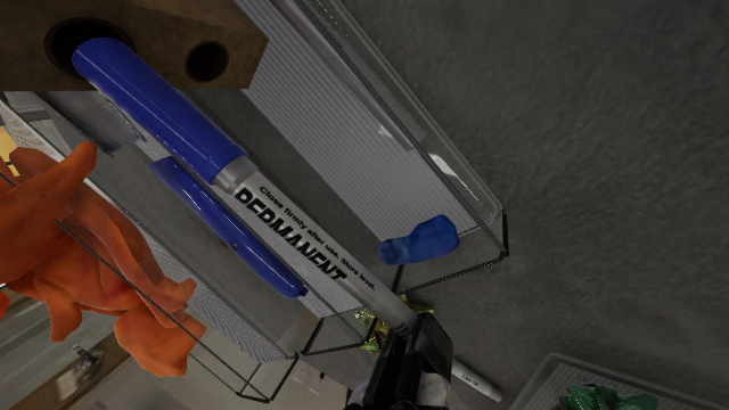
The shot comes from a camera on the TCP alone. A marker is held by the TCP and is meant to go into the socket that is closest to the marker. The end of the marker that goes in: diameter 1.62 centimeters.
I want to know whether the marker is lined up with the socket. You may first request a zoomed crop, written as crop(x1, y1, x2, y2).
crop(10, 0, 330, 320)
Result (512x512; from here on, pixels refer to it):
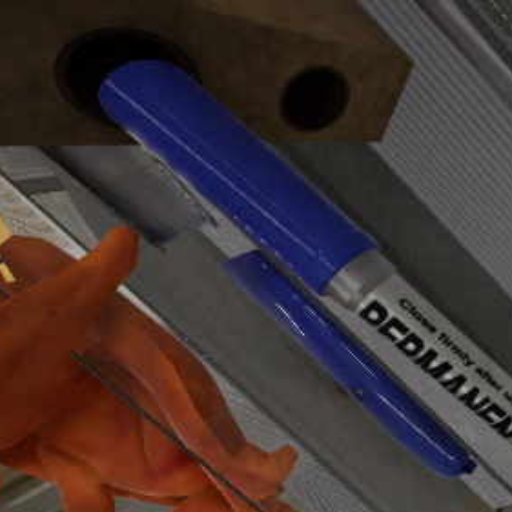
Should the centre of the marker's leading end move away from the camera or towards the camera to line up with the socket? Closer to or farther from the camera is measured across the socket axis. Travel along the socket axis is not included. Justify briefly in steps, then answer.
Leading end at [148, 93], socket at [137, 83]
Gap along the axis ≈ 4.7 mm
Pushed straight in, it lands at [128, 74]
Its miss has a component of 13.3 px towards the camera
Scale that way ≈ 6.04 px/mm
Offset = 13.3 / 6.04 = 2.2 mm
Final answer: Away
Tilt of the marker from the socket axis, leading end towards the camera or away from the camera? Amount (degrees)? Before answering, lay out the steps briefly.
If it were straight, the marker would be seen about 45° from end-on
It's seen about 54° from end-on
Its back end leans 54 - 45 = 9° away from the camera, so its leading end points towards the camera
Final answer: Towards, 9 deg
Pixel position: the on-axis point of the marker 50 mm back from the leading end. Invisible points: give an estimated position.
[361, 279]
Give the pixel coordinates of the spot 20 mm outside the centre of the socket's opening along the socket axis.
[218, 159]
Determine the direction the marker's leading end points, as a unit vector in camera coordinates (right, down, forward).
[-0.68, -0.69, -0.26]
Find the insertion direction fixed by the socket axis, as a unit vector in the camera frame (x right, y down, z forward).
[-0.70, -0.70, -0.10]
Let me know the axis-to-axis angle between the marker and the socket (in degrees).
9 deg
